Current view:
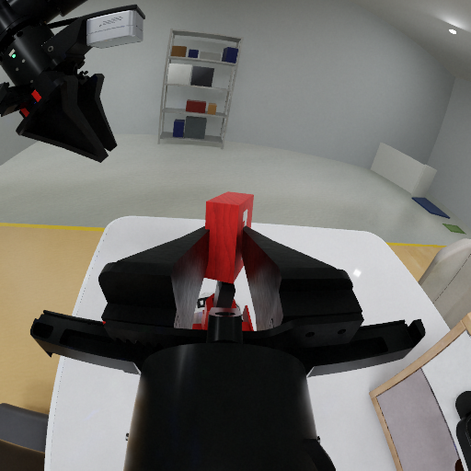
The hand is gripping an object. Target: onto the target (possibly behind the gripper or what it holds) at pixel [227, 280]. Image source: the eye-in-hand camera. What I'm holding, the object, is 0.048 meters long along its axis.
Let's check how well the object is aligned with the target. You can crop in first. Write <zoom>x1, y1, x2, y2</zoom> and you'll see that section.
<zoom>160, 200, 270, 310</zoom>
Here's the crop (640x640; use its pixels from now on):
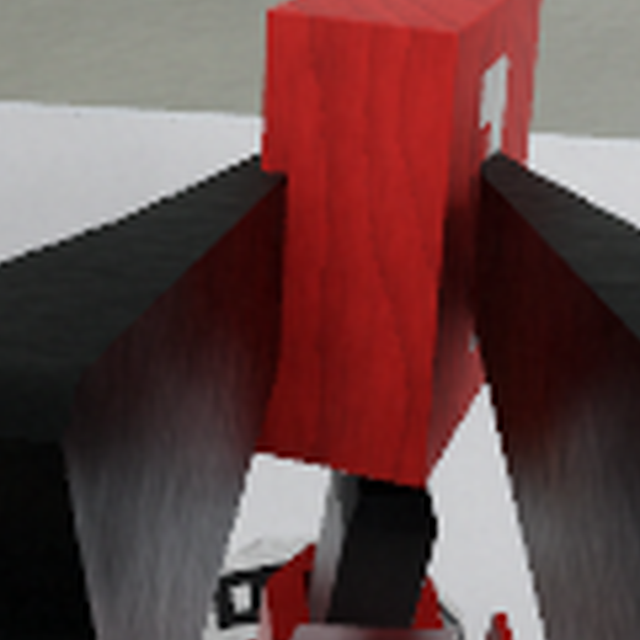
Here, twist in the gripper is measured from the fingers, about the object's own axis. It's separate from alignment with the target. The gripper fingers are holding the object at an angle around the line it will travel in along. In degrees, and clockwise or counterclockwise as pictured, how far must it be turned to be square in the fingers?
17 degrees, counterclockwise
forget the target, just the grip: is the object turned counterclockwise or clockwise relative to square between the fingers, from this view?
clockwise
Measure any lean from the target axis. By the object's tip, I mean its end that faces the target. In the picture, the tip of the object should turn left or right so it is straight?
left
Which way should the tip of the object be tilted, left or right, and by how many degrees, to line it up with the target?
Left, 8 degrees
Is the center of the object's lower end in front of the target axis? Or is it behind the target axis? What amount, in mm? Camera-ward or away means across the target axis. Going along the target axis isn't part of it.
0.8 mm behind
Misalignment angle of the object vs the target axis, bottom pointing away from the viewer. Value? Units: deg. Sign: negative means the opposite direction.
-16
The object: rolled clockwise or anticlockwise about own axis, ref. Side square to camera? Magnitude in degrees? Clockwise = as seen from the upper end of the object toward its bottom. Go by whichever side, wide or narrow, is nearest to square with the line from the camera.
16° clockwise
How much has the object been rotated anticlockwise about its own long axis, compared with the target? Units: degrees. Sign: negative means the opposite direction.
-23
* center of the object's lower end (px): [393, 392]
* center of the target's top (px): [392, 468]
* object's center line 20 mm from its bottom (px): [403, 233]
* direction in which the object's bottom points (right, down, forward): [-0.07, 0.94, 0.33]
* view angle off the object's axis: 63°
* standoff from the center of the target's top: 11.9 mm
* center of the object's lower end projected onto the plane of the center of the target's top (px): [378, 460]
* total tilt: 18°
